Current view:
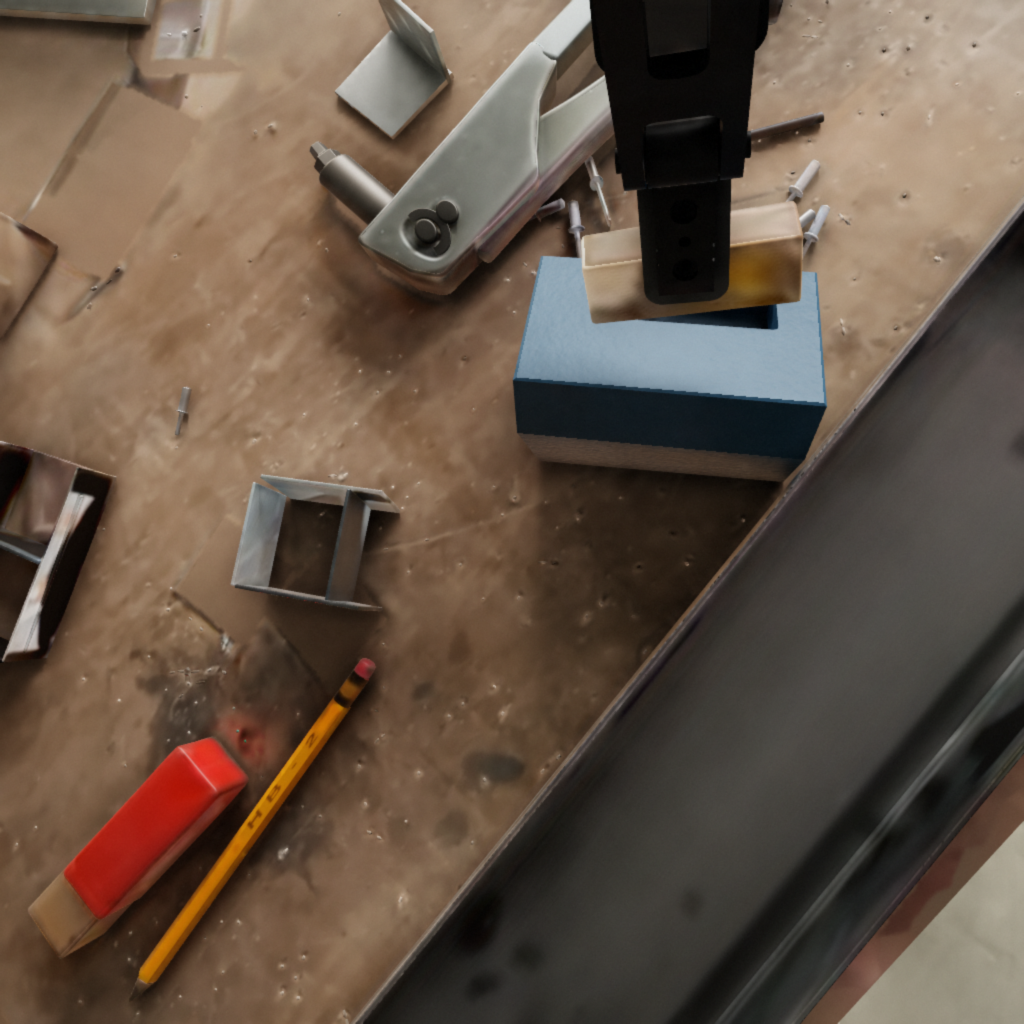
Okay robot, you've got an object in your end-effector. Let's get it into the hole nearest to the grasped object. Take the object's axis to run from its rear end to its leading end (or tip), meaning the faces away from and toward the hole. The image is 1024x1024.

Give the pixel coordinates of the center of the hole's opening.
(682, 302)
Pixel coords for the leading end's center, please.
(690, 297)
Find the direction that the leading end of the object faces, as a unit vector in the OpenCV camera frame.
[0.24, 0.64, 0.73]
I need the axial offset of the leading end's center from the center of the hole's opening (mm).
27.8 mm
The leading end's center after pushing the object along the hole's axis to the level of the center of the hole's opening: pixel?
(678, 366)
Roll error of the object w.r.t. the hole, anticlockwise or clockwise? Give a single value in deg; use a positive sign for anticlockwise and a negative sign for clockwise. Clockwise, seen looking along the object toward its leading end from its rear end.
+2
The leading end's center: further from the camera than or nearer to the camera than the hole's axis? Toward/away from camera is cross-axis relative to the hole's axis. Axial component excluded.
nearer
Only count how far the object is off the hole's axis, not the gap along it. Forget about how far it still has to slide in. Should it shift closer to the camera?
No
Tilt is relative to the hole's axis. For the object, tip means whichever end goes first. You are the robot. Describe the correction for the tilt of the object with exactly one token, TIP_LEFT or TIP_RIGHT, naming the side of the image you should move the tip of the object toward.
TIP_LEFT
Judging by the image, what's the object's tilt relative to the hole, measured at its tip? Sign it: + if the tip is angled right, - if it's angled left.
12°
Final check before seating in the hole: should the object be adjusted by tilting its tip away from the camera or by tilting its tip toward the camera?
It should be adjusted by tilting its tip 4° away from the camera.
